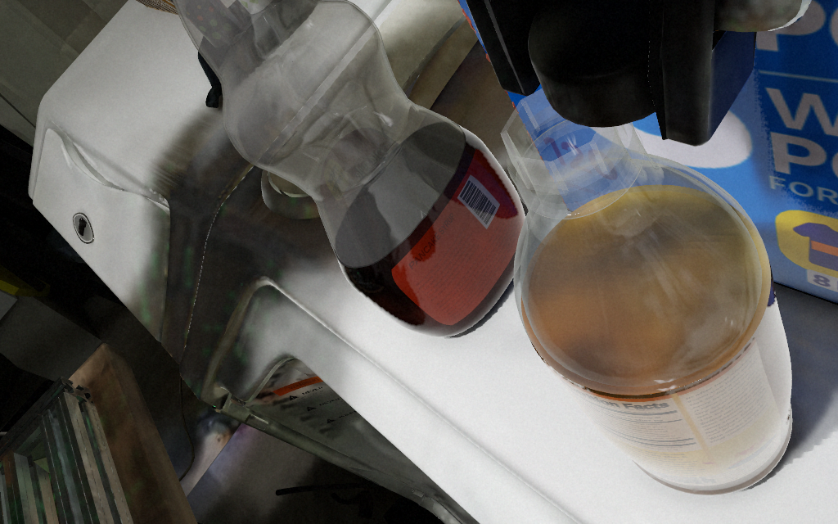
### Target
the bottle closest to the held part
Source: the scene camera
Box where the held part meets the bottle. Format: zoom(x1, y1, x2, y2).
zoom(348, 0, 838, 490)
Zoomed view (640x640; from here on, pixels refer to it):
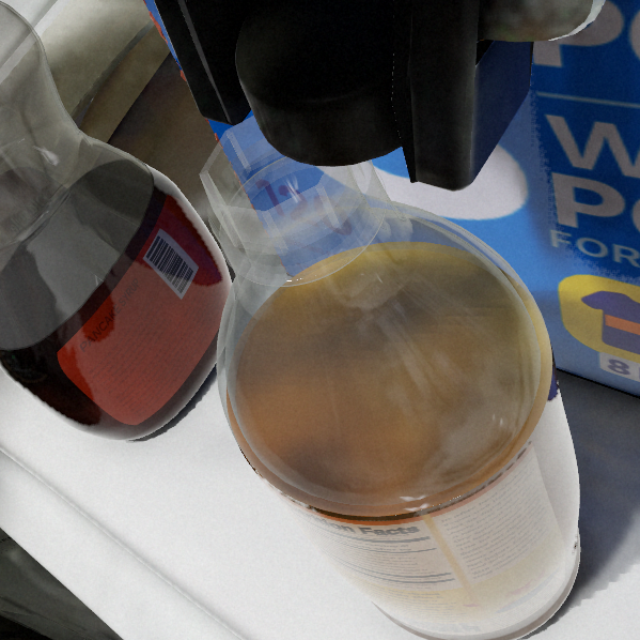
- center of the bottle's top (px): (270, 156)
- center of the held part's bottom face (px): (353, 83)
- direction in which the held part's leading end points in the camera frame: [0.46, 0.40, 0.79]
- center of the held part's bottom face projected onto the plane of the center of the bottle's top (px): (359, 102)
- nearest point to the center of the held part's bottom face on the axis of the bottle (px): (262, 139)
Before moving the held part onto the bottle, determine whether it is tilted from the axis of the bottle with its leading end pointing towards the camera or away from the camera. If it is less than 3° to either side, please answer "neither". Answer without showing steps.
away
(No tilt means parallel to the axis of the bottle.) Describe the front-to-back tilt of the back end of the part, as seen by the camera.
Leaning toward the camera
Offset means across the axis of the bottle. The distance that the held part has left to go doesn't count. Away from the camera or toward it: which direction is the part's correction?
Toward the camera.
